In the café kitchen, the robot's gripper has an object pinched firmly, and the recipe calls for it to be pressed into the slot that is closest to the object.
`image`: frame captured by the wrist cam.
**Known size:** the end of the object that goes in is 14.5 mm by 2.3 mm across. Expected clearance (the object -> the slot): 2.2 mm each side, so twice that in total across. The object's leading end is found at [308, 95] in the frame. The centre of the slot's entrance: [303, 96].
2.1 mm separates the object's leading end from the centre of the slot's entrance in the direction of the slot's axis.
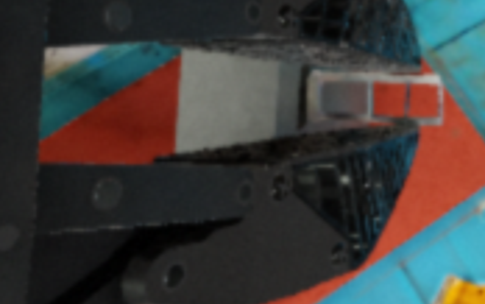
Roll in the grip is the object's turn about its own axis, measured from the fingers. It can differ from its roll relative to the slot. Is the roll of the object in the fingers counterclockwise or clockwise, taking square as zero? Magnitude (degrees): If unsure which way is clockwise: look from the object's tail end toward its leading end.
Counterclockwise, 4°
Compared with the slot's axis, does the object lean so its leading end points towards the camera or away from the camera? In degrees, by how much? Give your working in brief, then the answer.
If it were straight, the object would be seen about 71° from end-on
It's seen about 65° from end-on
Its tail end leans 71 - 65 = 6° towards the camera, so its leading end points away from the camera
So: Away, 6°
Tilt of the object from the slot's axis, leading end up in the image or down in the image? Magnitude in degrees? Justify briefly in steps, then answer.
Leading end at [308, 95]
30 mm back along its center line: [418, 99]
If it were straight, that would be at [421, 99]
The difference has a component of 0.5 px up in the image
At about 3.55 px/mm, that's 0.5 / 3.55 = 0.1 mm
Its tail end leans asin(0.1 / 30) = 0° that way
So: 0°
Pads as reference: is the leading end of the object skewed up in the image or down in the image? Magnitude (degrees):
Up, 2°
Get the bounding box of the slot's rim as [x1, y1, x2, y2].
[296, 63, 310, 130]
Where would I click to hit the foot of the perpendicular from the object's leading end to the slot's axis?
[311, 96]
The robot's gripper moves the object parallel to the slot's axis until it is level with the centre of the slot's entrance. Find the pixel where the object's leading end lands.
[300, 95]
